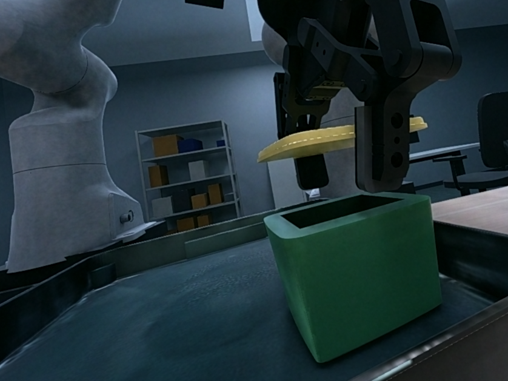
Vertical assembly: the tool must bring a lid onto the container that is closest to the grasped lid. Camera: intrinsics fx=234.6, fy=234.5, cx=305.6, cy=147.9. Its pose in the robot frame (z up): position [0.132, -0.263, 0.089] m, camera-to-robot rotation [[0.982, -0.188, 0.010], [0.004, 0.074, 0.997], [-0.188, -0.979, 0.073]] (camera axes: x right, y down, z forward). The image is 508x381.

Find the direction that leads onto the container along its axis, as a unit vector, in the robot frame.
[0.00, 0.00, -1.00]

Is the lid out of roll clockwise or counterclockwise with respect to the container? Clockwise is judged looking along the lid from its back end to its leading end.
counterclockwise

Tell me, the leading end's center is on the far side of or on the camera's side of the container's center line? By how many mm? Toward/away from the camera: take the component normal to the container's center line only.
Unclear from this view: probably between 2.0 mm to the camera's side and 10.0 mm to the far side. A closer look or another angle would help.

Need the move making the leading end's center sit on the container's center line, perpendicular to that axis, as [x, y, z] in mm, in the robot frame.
[-5.9, -3.4, 0.0]

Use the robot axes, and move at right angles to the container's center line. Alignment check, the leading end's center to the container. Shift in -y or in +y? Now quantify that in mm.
Unclear from this view: probably between 12.0 mm -y and 1.0 mm -y. A closer look or another angle would help.

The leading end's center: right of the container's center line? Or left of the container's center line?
right

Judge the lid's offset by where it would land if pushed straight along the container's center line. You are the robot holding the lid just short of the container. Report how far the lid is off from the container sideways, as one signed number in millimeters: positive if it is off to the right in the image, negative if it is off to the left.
+5.5 mm

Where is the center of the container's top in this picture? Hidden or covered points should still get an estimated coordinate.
(338, 208)

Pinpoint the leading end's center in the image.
(335, 148)

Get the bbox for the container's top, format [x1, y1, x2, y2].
[260, 190, 443, 244]

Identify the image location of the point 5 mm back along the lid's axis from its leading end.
(334, 140)

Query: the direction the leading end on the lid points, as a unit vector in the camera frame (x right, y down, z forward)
[0.19, 0.98, -0.08]

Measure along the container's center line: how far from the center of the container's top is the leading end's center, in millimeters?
34.7 mm

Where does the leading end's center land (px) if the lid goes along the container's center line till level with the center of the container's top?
(347, 205)

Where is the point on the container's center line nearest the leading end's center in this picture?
(327, 149)
